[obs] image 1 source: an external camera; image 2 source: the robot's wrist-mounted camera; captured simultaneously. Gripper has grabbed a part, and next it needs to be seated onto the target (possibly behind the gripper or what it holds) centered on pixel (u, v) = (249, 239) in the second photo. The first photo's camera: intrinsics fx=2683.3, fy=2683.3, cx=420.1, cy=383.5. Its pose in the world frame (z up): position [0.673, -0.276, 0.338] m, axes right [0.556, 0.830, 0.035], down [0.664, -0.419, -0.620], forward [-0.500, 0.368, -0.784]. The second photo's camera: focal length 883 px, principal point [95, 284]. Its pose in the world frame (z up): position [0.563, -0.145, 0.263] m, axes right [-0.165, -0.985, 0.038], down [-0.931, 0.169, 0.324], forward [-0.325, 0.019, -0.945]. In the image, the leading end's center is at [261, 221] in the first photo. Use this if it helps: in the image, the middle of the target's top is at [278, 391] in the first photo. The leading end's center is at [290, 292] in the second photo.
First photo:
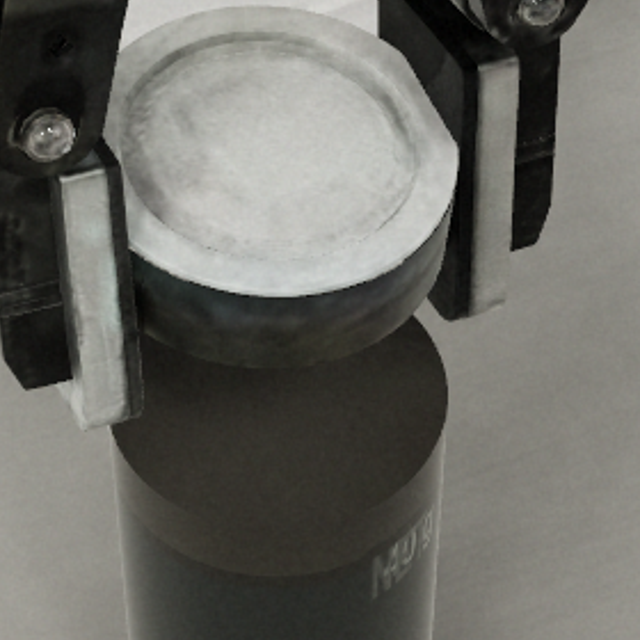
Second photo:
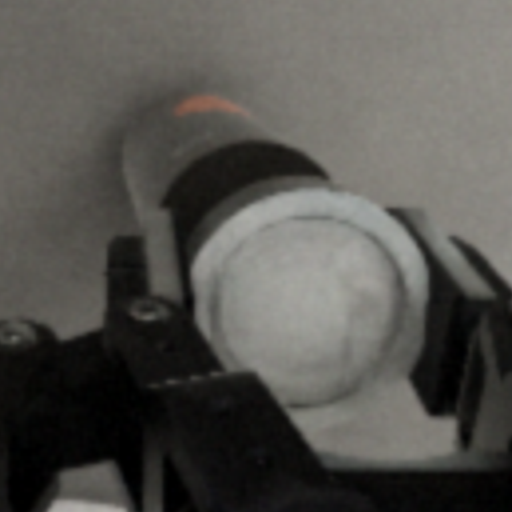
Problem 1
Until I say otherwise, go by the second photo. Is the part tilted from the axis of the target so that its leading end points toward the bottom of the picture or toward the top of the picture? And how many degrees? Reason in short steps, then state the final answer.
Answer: Leading end at [290, 292]
10 mm back along its center line: [302, 309]
If it were straight, that would be at [305, 312]
The difference has a component of 3.0 px toward the top of the picture
At about 5.81 px/mm, that's 3.0 / 5.81 = 0.5 mm
Its tail end leans asin(0.5 / 10) = 3° that way, so its leading end points toward the bottom of the picture
=> 3 degrees down
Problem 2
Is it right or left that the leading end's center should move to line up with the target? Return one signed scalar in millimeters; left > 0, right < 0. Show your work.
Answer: Leading end at [290, 292], target at [249, 239]
Gap along the axis ≈ 29.4 mm
Pushed straight on, it lands at [255, 244]
Its miss has a component of 6.2 px right
Scale that way ≈ 4.85 px/mm
Offset = 6.2 / 4.85 = 1.3 mm
=> 1.3
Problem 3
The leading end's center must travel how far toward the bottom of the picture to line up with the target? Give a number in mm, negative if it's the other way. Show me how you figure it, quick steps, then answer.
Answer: Leading end at [290, 292], target at [249, 239]
Gap along the axis ≈ 29.4 mm
Pushed straight on, it lands at [255, 244]
Its miss has a component of 4.9 px toward the bottom of the picture
Scale that way ≈ 4.74 px/mm
Offset = 4.9 / 4.74 = 1.0 mm
=> -1.0
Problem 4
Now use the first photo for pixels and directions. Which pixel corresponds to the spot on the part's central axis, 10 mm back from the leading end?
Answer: [267, 160]
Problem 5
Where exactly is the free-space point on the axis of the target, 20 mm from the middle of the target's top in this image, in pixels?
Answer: [276, 280]
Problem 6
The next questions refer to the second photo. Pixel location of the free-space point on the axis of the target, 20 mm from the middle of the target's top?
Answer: [271, 269]
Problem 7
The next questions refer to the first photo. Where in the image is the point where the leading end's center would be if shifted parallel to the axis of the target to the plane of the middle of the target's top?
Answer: [264, 388]
